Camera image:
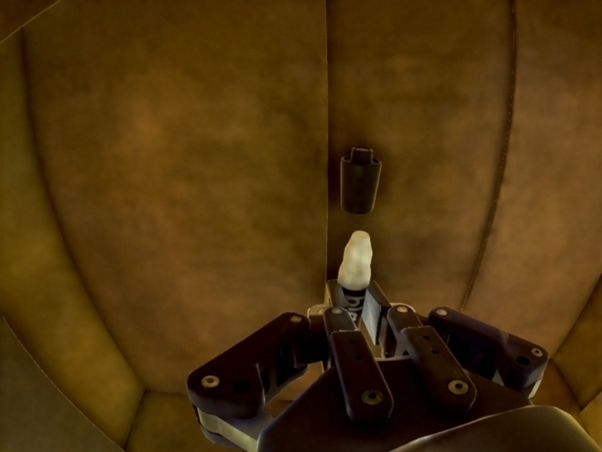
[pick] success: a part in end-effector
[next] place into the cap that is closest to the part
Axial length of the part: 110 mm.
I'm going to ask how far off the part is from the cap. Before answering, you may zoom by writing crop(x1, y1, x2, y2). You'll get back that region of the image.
crop(310, 190, 440, 320)
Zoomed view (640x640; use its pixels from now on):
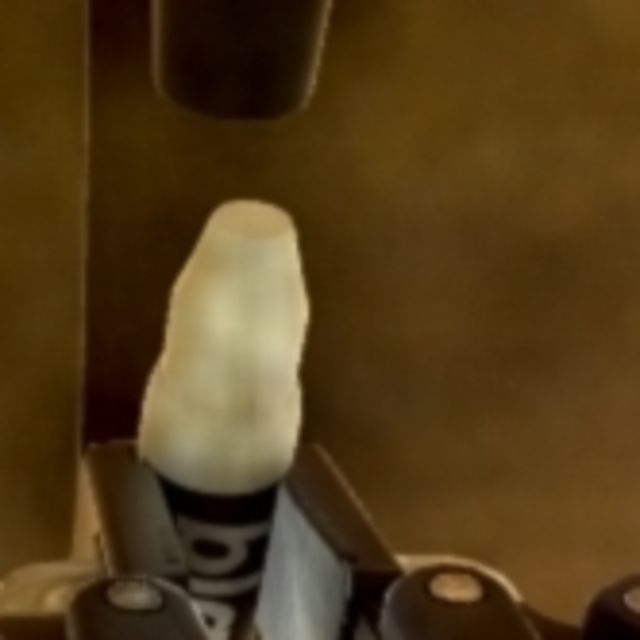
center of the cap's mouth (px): (232, 84)
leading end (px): (253, 219)
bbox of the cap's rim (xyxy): [155, 55, 308, 117]
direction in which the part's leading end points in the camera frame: [0.04, -0.89, -0.46]

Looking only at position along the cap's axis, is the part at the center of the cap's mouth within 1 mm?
no
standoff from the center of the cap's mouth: 1.50 cm
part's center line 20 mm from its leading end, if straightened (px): (230, 381)
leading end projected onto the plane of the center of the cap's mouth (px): (270, 82)

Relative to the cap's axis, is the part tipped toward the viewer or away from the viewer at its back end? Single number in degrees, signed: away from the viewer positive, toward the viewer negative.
-1

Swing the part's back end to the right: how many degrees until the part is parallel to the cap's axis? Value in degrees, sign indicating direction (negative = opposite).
1

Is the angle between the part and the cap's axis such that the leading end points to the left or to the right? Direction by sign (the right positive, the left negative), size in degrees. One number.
1
